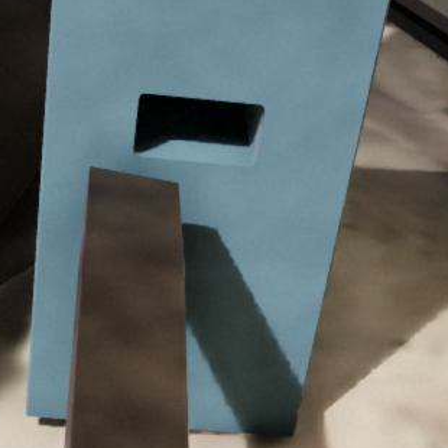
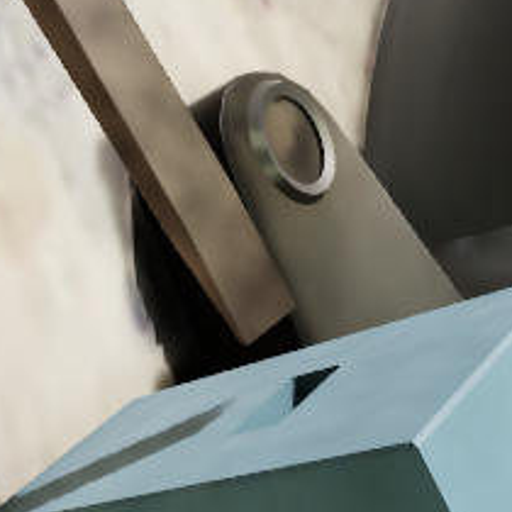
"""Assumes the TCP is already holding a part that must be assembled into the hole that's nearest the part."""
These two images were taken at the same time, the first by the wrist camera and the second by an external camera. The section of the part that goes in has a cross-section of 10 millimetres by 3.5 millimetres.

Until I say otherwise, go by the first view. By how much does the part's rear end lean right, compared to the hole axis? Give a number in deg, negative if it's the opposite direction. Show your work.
Leading end at x=134, y=176
30 mm back along its center line: x=128, y=355
If it were straight, that would be at x=131, y=334
The difference has a component of 4.1 px left
At about 11.44 px/mm, that's 4.1 / 11.44 = 0.4 mm
Its rear end leans asin(0.4 / 30) = 1° that way, so its leading end points right
So: -1
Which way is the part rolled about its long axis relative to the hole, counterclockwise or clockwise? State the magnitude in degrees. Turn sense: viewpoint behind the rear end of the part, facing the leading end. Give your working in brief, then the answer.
Across its leading end, its midline runs from x=89, y=168 to x=177, y=185
Matched to the hole, that would run from x=89, y=172 to x=178, y=180
So it's rolled about 6° clockwise
So: 6° clockwise
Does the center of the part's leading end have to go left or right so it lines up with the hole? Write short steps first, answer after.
Leading end at x=134, y=176, hole at x=198, y=130
Gap along the axis ≈ 6.9 mm
Pushed straight in, it lands at x=134, y=149
Its miss has a component of 64.6 px left
Scale that way ≈ 8.66 px/mm
Offset = 64.6 / 8.66 = 7.5 mm
So: right
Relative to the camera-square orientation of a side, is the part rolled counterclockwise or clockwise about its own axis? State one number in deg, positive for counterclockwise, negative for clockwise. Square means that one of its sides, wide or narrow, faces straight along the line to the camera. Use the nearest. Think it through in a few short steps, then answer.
Across its leading end, its midline runs from x=89, y=168 to x=177, y=185
Square to the camera, that would run from x=88, y=175 to x=179, y=178
So it's rolled about 10° clockwise
So: -10
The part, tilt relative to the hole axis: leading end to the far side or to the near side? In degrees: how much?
5° to the near side
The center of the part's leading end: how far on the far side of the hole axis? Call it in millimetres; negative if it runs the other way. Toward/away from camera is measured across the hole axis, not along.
2.0
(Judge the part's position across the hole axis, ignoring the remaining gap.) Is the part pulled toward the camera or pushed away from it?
pushed
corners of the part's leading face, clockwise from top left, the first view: x=90, y=165, x=178, y=181, x=177, y=188, x=88, y=171
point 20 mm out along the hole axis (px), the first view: x=206, y=215
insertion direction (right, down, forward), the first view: [-0.01, -0.50, 0.86]
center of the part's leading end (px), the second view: x=270, y=326
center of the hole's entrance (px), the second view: x=285, y=399
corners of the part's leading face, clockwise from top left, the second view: x=243, y=347, x=293, y=308, x=297, y=306, x=247, y=345
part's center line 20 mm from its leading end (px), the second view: x=183, y=182
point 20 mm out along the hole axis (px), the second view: x=204, y=246
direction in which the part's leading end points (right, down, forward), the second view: [0.53, 0.84, 0.14]
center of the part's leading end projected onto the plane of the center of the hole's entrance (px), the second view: x=297, y=376
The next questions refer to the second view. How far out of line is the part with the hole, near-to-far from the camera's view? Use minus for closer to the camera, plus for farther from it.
+7.3 mm
